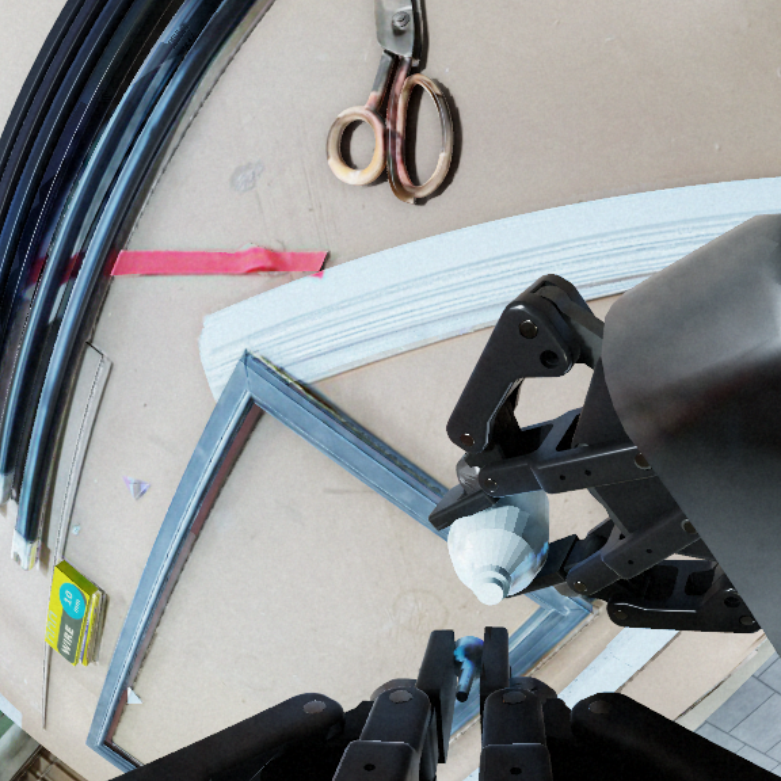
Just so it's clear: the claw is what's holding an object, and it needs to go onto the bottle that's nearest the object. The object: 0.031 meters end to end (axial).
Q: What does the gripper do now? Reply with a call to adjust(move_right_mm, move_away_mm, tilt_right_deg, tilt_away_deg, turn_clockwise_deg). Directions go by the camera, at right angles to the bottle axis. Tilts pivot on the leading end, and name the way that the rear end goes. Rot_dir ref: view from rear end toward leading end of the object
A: adjust(3.4, -4.7, 2, 22, 0)

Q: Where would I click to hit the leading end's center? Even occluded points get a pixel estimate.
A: (470, 656)

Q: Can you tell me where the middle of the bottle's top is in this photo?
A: (489, 594)

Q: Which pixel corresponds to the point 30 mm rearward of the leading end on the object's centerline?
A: (460, 692)

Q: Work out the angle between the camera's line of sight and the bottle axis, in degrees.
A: 34 deg

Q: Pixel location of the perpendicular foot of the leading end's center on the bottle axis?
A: (483, 646)

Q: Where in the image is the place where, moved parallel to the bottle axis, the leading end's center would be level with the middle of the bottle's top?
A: (478, 604)

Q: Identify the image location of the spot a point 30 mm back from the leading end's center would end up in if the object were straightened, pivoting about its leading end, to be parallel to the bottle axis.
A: (459, 729)

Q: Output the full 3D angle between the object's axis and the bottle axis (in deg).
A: 22 deg
